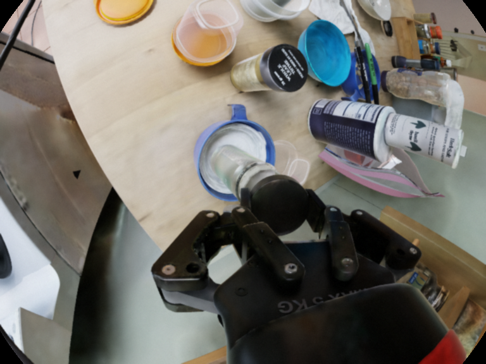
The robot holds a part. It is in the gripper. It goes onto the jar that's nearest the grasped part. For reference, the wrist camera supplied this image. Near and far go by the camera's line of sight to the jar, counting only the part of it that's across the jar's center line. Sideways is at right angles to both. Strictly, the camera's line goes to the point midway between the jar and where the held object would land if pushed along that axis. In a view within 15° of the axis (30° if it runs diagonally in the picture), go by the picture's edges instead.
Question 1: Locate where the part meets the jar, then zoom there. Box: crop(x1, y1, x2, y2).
crop(200, 150, 310, 260)
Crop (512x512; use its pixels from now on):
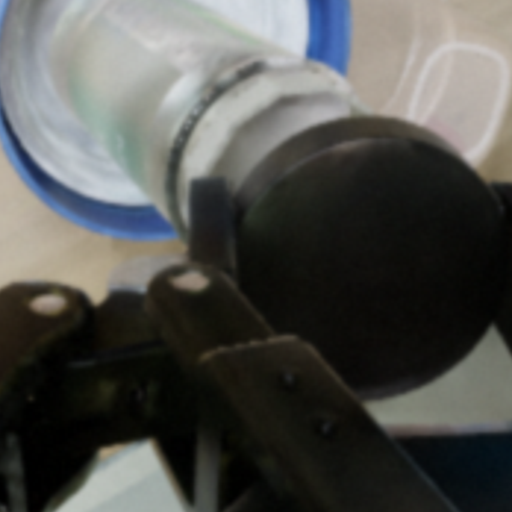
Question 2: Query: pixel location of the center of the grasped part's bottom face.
[359, 250]
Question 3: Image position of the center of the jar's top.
[296, 188]
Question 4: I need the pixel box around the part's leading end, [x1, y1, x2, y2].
[219, 114, 490, 370]
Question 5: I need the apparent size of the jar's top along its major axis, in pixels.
217
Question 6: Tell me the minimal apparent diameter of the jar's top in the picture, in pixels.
166
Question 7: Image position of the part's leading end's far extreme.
[446, 330]
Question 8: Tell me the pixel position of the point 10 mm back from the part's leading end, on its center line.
[370, 274]
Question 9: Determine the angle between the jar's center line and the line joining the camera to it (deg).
40
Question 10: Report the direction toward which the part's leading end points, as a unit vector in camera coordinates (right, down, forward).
[-0.03, -0.31, 0.95]
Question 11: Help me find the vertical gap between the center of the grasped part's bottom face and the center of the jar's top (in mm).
25.1
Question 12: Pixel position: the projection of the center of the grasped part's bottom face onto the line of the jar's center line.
[367, 242]
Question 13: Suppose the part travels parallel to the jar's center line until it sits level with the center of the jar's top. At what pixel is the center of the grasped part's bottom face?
[289, 194]
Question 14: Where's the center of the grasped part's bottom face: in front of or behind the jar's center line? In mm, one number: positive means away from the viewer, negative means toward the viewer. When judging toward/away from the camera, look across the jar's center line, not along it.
-0.3
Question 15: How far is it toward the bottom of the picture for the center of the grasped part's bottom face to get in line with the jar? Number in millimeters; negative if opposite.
-1.9
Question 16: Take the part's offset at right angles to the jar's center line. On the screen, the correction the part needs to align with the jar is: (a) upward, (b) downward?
(a) upward
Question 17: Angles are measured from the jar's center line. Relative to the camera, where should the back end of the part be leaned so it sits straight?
Away from the camera
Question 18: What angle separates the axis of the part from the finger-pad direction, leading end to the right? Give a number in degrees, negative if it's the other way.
-1
